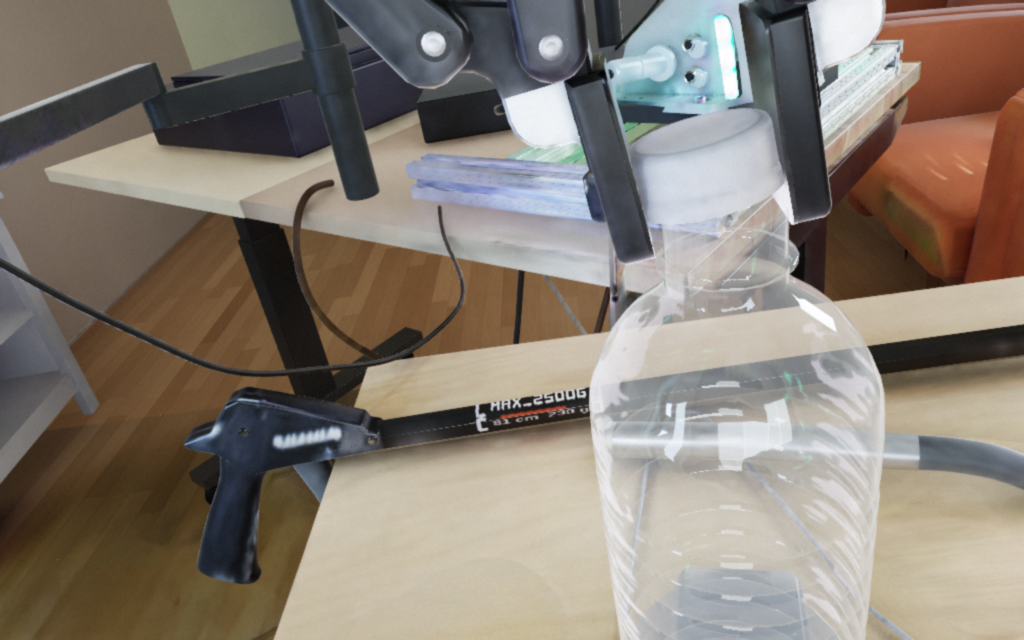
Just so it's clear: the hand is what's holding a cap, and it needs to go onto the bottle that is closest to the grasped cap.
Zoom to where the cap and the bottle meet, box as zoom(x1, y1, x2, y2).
zoom(560, 0, 880, 320)
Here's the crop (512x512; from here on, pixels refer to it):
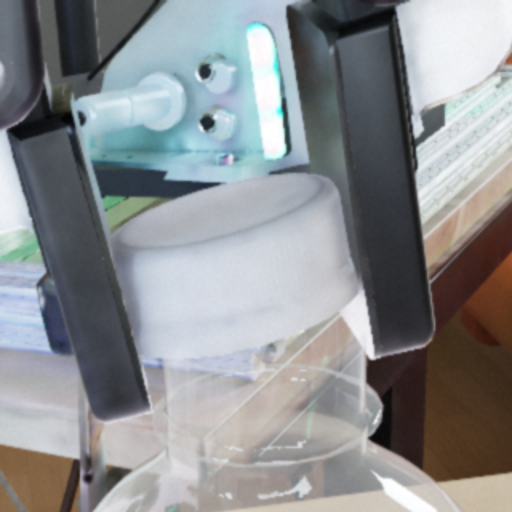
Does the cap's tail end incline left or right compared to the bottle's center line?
left
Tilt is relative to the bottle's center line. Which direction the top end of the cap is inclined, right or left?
It is inclined to the left.
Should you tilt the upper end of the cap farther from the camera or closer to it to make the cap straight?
closer
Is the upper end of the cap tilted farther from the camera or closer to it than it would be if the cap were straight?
farther
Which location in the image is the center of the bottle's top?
[263, 402]
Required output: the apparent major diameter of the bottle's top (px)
231
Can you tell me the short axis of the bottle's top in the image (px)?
94
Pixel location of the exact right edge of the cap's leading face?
[361, 281]
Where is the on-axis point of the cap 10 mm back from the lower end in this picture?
[219, 229]
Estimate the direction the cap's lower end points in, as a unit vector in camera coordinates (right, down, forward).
[0.31, 0.86, 0.40]
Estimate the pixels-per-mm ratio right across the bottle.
8.4
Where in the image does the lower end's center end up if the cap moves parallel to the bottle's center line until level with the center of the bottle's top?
[240, 404]
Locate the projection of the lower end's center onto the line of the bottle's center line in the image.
[260, 307]
